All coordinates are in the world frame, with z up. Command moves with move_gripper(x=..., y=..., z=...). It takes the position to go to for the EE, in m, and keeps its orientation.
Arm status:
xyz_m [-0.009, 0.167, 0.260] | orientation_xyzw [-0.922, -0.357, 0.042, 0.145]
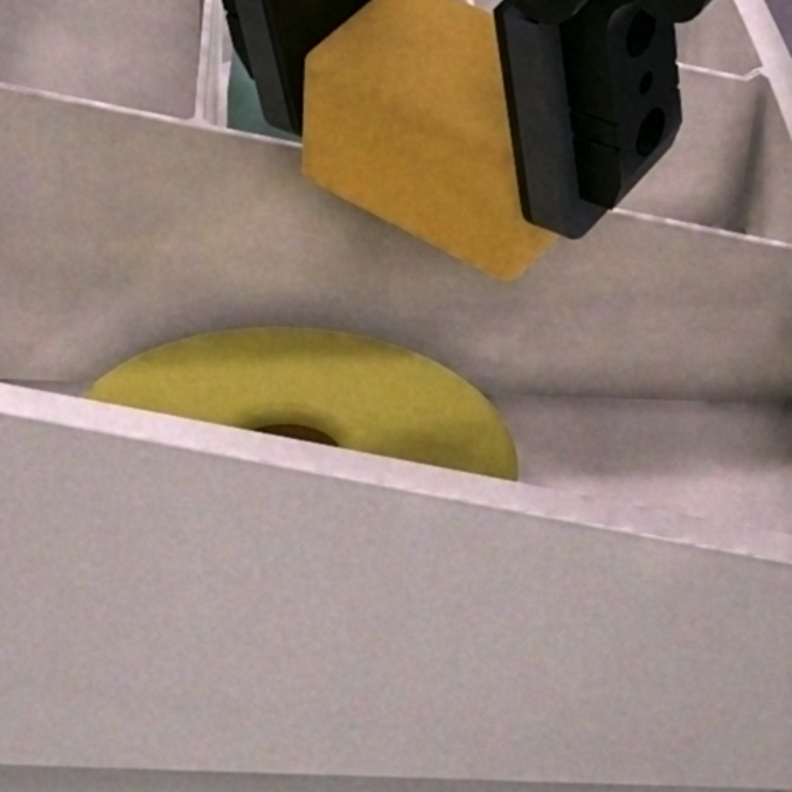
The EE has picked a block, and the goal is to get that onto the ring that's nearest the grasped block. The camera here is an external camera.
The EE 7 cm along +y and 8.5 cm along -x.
move_gripper(x=-0.094, y=0.237, z=0.260)

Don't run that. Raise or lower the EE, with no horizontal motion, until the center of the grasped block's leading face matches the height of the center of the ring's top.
move_gripper(x=-0.009, y=0.167, z=0.227)

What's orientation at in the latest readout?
[-0.922, -0.357, 0.042, 0.145]
